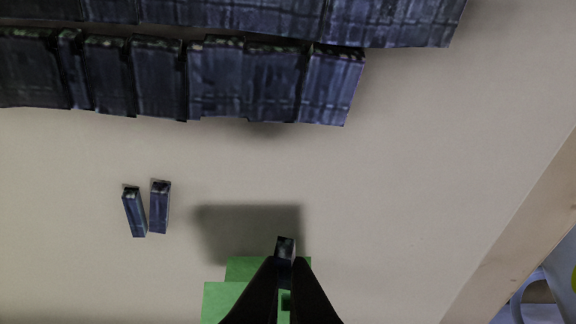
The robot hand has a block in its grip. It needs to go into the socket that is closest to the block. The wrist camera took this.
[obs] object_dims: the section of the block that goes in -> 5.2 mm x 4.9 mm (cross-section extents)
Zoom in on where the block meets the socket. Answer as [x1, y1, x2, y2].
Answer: [240, 214, 350, 324]
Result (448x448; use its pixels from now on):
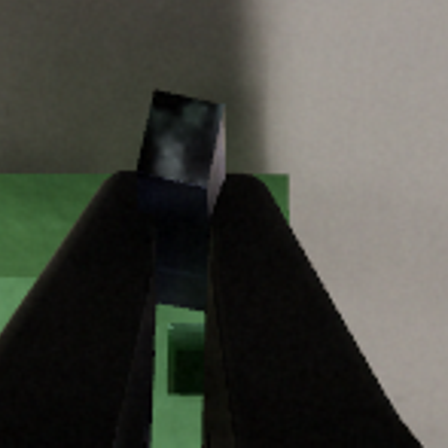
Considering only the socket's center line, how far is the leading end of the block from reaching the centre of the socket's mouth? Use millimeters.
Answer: Hard to tell when looking along the axis: probably 26 to 42 mm. A look from the side would settle it.
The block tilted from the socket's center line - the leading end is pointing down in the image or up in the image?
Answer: Down
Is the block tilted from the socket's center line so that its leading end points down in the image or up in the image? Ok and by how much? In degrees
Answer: Down, 5°
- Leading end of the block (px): (183, 270)
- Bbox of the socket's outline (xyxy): [166, 322, 240, 395]
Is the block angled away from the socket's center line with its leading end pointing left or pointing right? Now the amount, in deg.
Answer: Right, 1°
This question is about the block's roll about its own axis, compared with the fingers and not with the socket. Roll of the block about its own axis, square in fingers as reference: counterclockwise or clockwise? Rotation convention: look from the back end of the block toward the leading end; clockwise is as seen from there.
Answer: Clockwise
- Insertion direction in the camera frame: [0.04, 0.47, 0.88]
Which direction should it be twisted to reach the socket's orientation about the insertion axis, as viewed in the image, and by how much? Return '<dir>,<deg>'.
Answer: counterclockwise,10
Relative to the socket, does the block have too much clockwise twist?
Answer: Yes.
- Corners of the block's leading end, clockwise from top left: (156, 228), (226, 241), (211, 313), (140, 300)
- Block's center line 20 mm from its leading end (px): (161, 156)
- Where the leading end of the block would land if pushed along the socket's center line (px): (200, 354)
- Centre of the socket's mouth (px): (203, 359)
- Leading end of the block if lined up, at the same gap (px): (187, 276)
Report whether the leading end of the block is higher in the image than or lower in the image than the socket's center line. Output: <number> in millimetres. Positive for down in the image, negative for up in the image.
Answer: -0.4
